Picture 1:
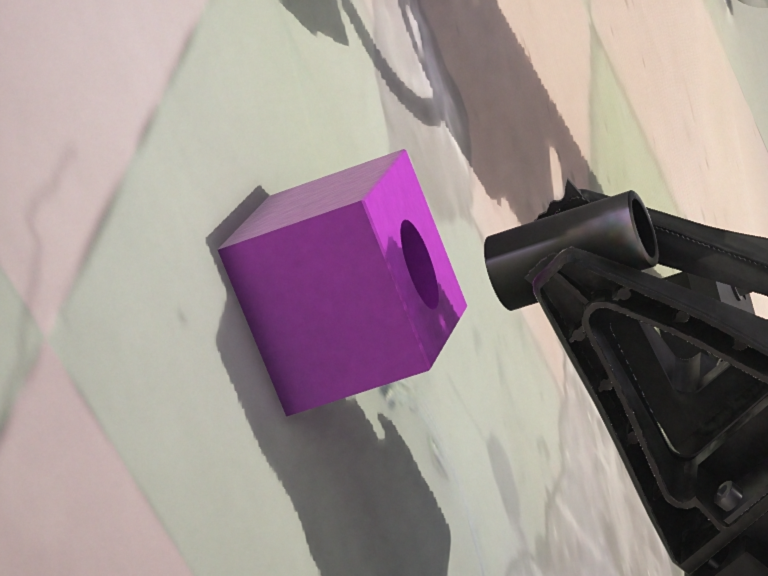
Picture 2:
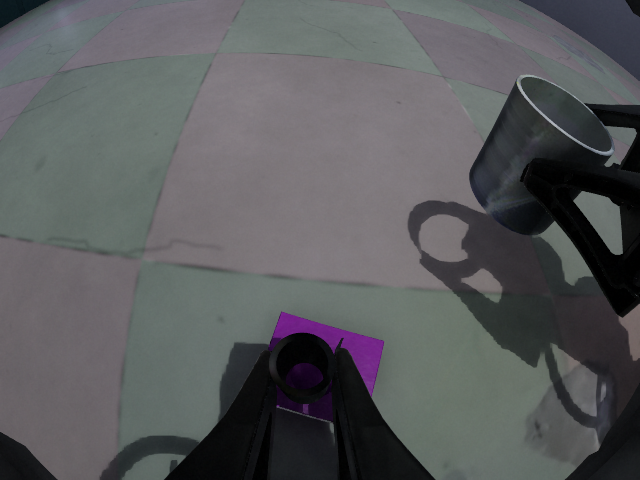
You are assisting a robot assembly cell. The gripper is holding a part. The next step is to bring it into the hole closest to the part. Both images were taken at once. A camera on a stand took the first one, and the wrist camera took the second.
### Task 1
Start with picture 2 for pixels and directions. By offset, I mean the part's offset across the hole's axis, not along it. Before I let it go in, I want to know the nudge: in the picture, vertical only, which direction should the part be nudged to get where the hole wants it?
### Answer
Up

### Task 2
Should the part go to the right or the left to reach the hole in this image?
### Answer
The right

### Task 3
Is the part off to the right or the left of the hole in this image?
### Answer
The left

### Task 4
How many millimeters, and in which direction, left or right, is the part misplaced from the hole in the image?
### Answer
5 mm, left

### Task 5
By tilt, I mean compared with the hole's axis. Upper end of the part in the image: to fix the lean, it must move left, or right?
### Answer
right
